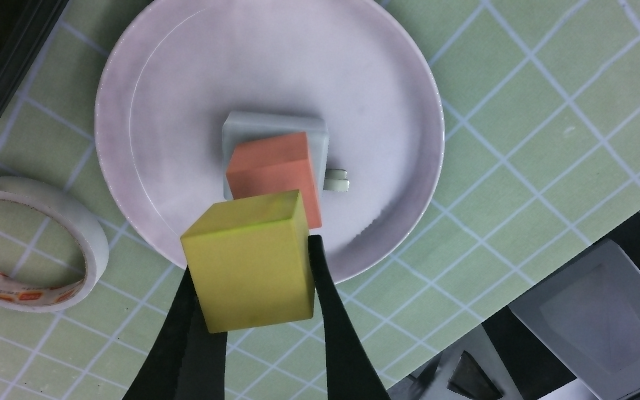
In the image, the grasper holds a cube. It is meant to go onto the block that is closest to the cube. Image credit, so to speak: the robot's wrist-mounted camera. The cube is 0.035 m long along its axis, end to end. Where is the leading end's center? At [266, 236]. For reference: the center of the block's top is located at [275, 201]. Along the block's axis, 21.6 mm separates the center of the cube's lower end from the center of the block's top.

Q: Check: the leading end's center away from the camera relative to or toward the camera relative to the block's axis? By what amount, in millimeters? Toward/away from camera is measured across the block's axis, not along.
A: Away, 4 mm
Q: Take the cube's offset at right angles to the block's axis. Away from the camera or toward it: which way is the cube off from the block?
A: away
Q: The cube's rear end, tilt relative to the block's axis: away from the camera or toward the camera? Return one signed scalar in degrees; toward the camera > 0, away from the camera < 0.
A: 12
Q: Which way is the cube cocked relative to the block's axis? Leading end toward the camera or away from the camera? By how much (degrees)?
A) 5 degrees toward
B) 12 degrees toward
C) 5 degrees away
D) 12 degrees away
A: D
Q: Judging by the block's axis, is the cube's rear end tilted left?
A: Yes
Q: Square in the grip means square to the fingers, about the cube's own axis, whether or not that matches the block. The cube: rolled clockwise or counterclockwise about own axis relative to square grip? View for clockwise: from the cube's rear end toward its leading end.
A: Counterclockwise
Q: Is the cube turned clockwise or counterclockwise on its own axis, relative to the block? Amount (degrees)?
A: 0 degrees
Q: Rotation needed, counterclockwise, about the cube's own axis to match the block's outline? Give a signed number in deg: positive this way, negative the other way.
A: 0
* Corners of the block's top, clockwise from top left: [224, 173], [308, 157], [323, 228], [246, 241]
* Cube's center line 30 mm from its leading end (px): [251, 272]
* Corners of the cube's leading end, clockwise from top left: [212, 203], [300, 187], [317, 269], [234, 282]
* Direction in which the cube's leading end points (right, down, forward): [0.02, -0.28, 0.96]
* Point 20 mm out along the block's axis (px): [273, 226]
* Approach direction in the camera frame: [-0.05, -0.48, 0.87]
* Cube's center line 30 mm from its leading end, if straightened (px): [259, 289]
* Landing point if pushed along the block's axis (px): [269, 208]
